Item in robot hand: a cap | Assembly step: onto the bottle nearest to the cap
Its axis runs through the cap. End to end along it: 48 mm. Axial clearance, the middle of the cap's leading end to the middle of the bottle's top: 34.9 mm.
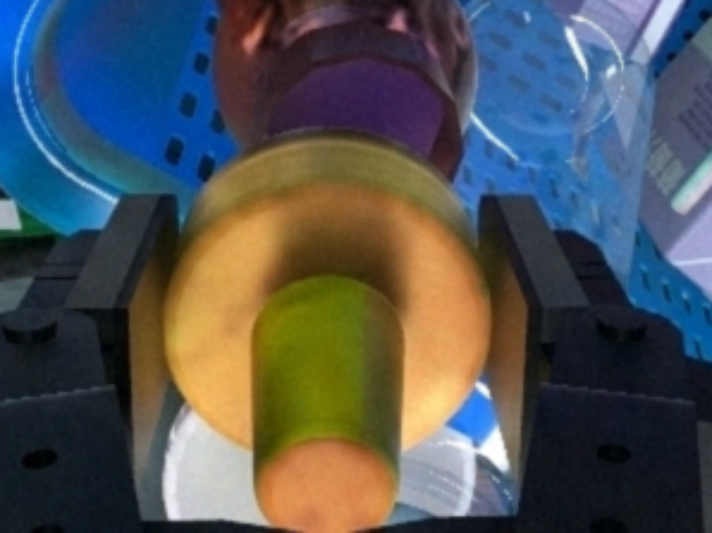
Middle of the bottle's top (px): [358, 150]
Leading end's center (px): [328, 259]
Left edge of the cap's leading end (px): [181, 277]
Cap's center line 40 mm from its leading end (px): [327, 444]
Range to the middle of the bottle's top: 19.6 cm
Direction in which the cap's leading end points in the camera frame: [-0.05, -0.34, 0.94]
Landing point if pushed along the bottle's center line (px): [317, 151]
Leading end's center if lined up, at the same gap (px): [378, 256]
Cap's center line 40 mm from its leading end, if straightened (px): [348, 451]
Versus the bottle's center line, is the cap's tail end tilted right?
No
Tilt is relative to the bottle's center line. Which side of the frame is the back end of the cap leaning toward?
Left
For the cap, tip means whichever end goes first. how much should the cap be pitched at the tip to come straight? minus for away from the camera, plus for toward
+2°
